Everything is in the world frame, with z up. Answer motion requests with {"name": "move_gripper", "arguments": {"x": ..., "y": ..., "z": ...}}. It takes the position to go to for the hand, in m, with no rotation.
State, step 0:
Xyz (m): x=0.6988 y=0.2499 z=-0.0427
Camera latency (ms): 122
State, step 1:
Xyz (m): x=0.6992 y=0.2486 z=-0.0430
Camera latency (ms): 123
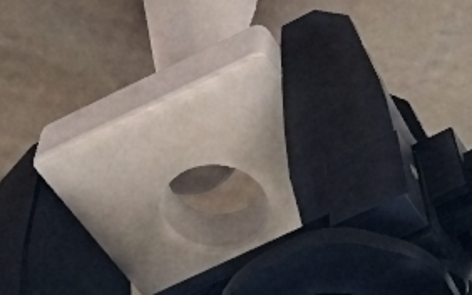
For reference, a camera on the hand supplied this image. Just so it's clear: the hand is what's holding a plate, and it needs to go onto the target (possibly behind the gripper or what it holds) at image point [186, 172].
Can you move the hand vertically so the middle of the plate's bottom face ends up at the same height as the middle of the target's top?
{"name": "move_gripper", "arguments": {"x": 0.6992, "y": 0.2486, "z": -0.0439}}

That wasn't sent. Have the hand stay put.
{"name": "move_gripper", "arguments": {"x": 0.6992, "y": 0.2486, "z": -0.0430}}
